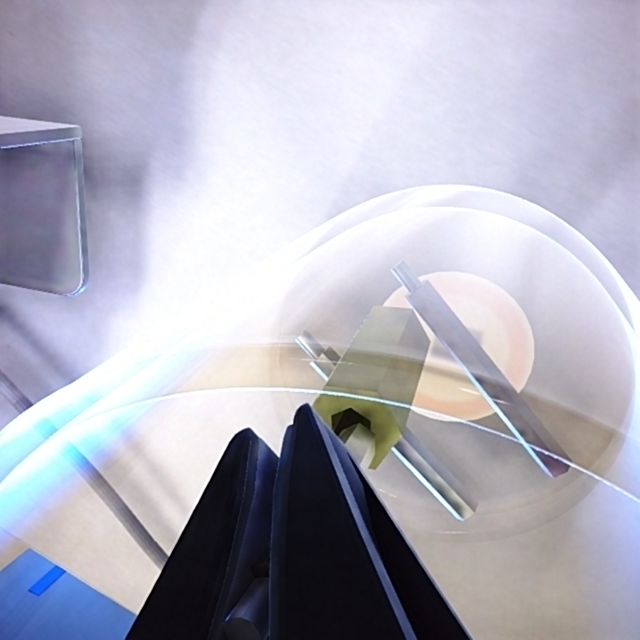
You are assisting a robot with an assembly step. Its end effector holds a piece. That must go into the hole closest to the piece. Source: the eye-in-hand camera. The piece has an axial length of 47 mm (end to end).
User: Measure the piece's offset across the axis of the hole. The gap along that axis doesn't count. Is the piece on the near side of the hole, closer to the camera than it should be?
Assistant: No

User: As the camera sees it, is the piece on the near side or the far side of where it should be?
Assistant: the far side

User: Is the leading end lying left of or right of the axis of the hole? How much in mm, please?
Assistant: 1.8 mm right

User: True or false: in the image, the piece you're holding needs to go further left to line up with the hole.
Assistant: True

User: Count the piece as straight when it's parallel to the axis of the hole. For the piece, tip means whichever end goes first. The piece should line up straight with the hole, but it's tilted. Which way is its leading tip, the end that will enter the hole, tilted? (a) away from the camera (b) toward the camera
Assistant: a

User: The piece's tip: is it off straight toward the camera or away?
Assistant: Away, by 15°.
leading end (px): (358, 441)
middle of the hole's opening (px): (350, 428)
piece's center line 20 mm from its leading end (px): (328, 492)
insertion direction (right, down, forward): [0.28, -0.34, 0.90]
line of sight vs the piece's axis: 19°
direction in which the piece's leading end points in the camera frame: [0.23, -0.09, 0.97]
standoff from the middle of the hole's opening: 1.2 mm
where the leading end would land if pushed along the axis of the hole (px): (360, 437)
